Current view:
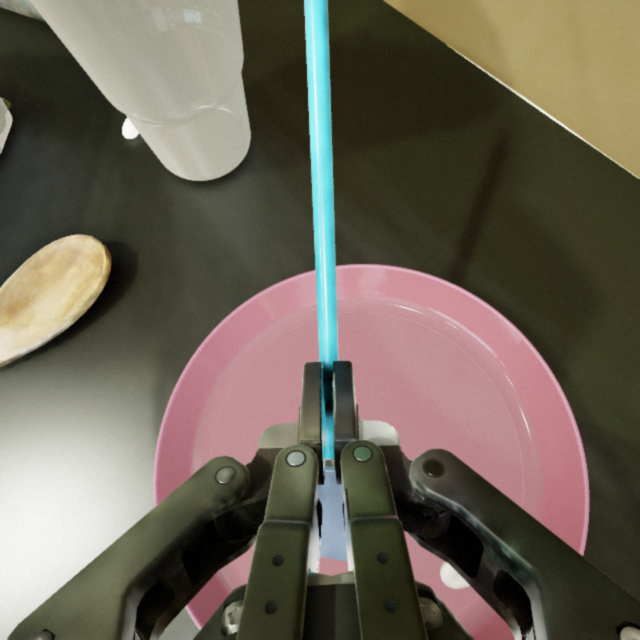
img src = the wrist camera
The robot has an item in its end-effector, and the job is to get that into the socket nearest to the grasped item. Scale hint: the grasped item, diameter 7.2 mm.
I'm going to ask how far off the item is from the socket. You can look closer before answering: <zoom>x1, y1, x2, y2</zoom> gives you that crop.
<zoom>280, 400, 380, 500</zoom>
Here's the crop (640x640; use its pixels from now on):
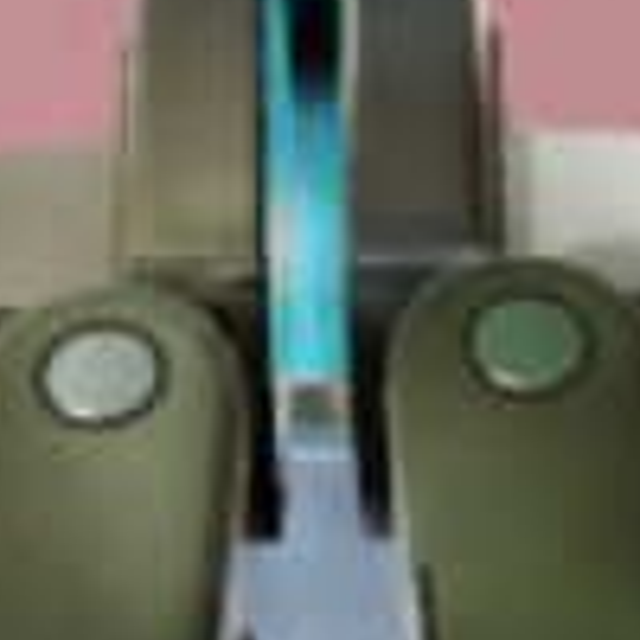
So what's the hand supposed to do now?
Swing the item's tail end 13° away from the camera, pivoting on its leading end. Move the item 3 mm toward the camera. Then guide it straight in.
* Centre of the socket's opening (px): [333, 403]
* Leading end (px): [335, 353]
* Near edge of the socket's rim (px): [334, 426]
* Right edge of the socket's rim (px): [398, 401]
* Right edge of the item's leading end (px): [393, 351]
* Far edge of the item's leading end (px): [334, 321]
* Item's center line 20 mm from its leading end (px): [324, 57]
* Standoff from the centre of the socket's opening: 2 mm
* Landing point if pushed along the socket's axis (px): [336, 385]
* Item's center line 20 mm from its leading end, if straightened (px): [325, 32]
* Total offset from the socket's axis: 3 mm
